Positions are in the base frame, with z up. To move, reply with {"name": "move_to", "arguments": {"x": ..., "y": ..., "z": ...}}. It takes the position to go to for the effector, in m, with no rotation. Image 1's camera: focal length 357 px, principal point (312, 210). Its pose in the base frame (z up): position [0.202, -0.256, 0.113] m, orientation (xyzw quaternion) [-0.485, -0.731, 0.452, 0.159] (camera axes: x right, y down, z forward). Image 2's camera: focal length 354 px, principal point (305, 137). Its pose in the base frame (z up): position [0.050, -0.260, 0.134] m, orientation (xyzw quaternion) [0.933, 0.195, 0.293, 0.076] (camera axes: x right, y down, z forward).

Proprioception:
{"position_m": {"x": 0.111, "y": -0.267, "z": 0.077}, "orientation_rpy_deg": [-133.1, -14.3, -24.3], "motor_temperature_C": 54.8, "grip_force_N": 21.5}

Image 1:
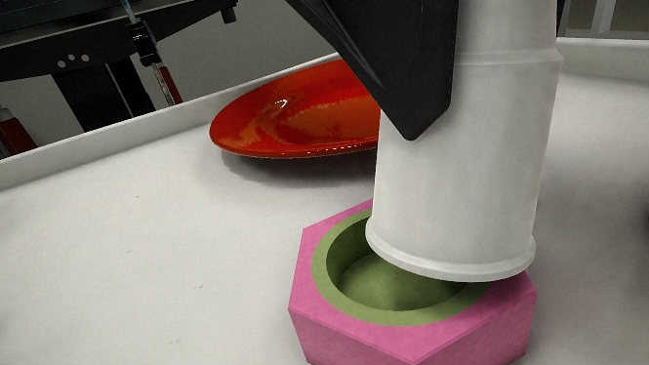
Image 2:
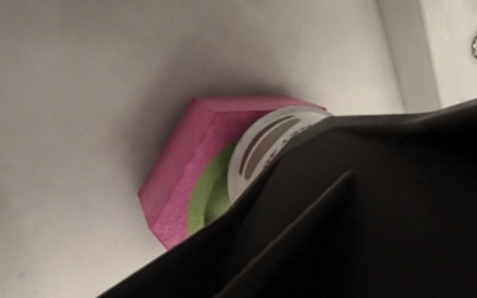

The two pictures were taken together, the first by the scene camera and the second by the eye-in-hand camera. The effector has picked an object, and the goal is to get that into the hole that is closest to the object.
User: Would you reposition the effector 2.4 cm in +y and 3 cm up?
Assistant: {"name": "move_to", "arguments": {"x": 0.111, "y": -0.243, "z": 0.107}}

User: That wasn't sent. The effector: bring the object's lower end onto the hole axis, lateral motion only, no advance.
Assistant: {"name": "move_to", "arguments": {"x": 0.112, "y": -0.281, "z": 0.077}}
